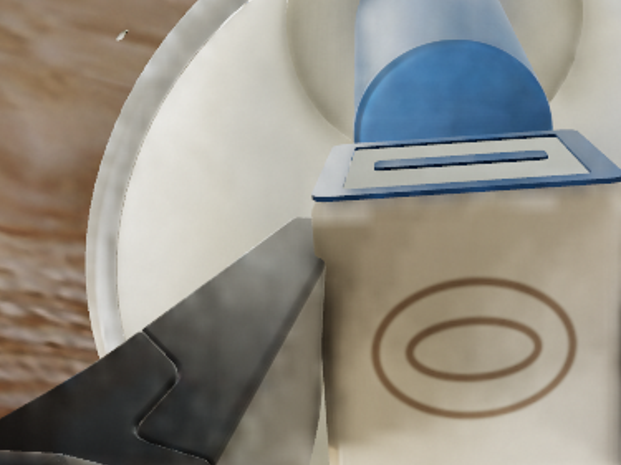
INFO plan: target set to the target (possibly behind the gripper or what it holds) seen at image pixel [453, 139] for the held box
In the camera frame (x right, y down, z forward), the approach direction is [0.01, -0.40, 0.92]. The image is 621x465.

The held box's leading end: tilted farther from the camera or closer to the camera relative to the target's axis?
farther
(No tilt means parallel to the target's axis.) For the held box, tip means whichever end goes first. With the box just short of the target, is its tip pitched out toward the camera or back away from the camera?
Back away from the camera
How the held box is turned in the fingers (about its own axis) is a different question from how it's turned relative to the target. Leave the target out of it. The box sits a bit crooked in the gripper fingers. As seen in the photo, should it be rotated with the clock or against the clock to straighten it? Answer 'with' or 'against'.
with
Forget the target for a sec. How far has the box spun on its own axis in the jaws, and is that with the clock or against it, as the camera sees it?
6 degrees against the clock
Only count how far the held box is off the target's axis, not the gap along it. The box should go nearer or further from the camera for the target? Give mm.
Nearer, 4 mm.
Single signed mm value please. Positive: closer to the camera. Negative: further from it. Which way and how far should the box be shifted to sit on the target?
4
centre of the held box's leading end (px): (457, 257)
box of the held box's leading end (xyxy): [332, 127, 576, 377]
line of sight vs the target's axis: 23°
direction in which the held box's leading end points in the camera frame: [0.02, -0.24, 0.97]
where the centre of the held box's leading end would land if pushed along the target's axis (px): (440, 166)
